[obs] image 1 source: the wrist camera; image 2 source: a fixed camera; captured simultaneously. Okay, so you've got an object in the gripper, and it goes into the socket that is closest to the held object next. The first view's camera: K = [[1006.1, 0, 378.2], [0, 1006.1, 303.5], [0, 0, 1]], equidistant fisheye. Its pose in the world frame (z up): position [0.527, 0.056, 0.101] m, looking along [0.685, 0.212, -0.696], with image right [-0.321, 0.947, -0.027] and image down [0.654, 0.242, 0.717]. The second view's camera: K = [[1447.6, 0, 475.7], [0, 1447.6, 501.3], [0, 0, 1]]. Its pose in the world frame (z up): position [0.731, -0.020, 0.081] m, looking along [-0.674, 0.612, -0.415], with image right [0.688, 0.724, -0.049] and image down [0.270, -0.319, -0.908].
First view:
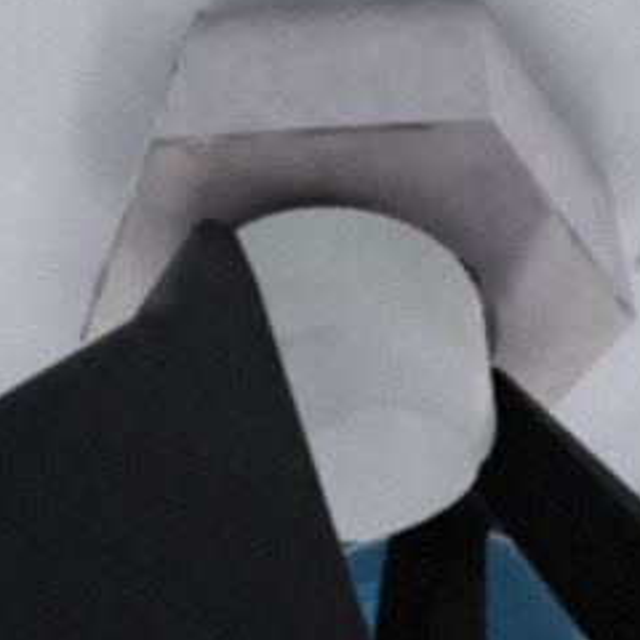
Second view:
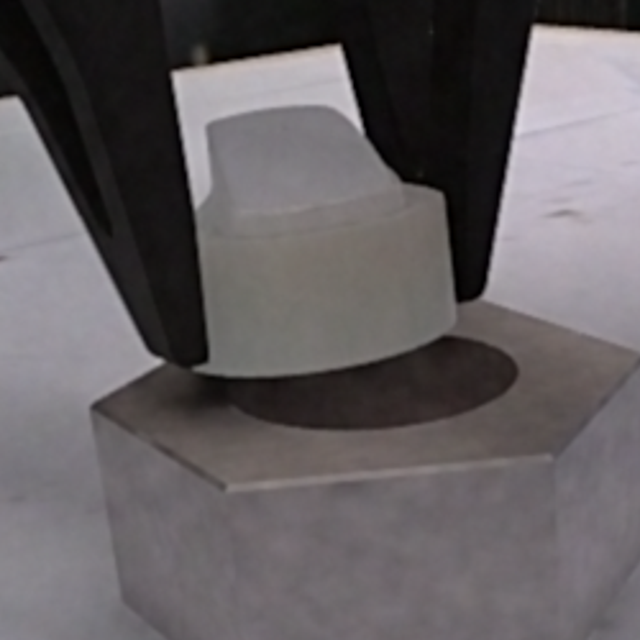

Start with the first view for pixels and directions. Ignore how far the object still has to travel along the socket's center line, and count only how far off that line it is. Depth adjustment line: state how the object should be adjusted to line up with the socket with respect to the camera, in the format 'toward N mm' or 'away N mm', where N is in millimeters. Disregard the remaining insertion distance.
away 5.7 mm

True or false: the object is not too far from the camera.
True

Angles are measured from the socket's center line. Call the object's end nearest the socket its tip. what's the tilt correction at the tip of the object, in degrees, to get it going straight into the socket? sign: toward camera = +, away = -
+5°

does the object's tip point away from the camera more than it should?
yes

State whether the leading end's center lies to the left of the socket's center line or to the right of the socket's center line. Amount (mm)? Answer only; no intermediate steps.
Left, 2.0 mm

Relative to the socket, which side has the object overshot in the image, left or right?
Left
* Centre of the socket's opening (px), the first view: (349, 334)
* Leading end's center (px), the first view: (331, 331)
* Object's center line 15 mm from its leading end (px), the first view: (323, 439)
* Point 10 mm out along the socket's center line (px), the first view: (345, 405)
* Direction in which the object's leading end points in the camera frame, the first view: [0.01, -0.65, 0.76]
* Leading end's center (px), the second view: (320, 335)
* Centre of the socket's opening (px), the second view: (373, 376)
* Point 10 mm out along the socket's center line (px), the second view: (366, 292)
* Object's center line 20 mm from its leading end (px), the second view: (290, 158)
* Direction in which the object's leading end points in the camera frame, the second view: [0.12, 0.92, 0.36]
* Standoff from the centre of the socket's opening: 4.8 mm
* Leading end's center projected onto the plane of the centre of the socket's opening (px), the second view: (324, 375)
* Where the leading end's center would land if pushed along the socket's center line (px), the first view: (334, 298)

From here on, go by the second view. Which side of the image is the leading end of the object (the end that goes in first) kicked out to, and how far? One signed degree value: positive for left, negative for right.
-4°
